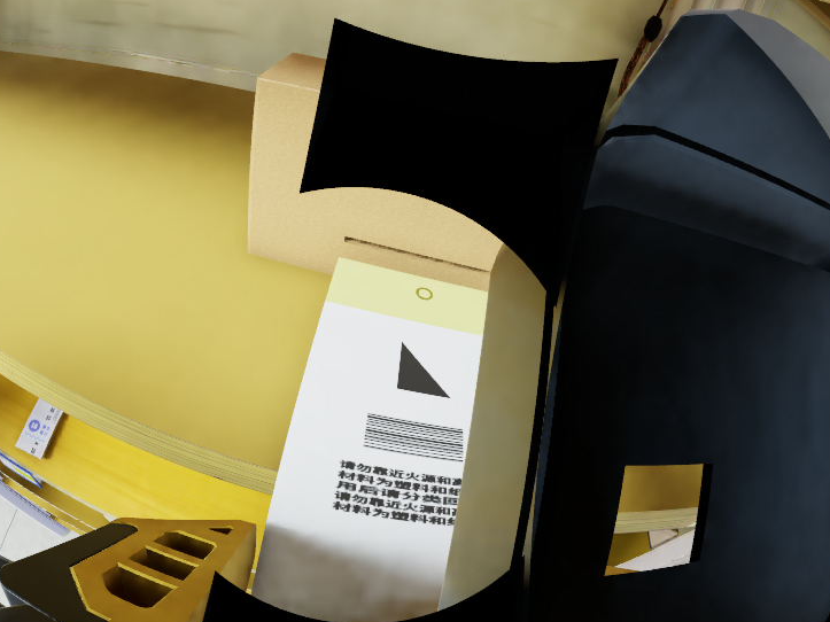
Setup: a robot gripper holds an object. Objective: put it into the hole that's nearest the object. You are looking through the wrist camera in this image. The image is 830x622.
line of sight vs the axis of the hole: 39°
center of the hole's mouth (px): (426, 259)
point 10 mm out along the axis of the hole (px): (425, 273)
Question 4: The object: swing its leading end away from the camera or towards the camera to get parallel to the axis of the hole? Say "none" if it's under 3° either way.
none
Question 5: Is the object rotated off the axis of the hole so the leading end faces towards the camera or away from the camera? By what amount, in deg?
towards, 1°
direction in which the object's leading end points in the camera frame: [0.05, -0.60, 0.80]
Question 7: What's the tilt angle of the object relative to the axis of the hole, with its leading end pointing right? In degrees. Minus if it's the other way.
0
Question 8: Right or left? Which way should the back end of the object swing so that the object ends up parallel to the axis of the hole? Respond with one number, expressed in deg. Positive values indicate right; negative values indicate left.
0
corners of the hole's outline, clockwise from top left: (345, 235), (506, 275), (503, 280), (343, 242)
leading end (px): (425, 278)
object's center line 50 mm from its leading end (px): (418, 377)
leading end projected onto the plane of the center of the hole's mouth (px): (427, 254)
